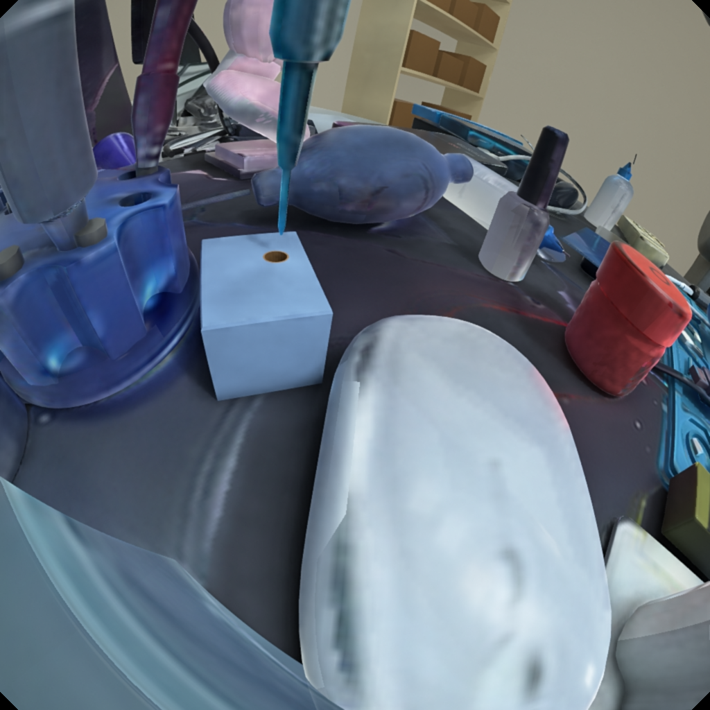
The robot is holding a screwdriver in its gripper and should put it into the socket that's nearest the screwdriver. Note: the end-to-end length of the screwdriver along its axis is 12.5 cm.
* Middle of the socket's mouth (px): [275, 256]
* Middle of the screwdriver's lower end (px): [281, 234]
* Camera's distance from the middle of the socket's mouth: 8.7 cm
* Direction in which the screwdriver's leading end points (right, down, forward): [-0.19, 0.59, 0.79]
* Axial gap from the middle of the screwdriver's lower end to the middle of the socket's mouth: 5.4 mm
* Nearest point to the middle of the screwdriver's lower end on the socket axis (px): [276, 237]
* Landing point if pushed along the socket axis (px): [280, 253]

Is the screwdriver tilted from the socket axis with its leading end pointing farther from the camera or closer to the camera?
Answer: Farther

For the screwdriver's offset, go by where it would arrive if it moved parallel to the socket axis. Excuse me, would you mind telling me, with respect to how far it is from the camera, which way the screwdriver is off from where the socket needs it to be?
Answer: Too far from the camera

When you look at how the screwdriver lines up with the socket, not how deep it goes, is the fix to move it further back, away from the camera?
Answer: No
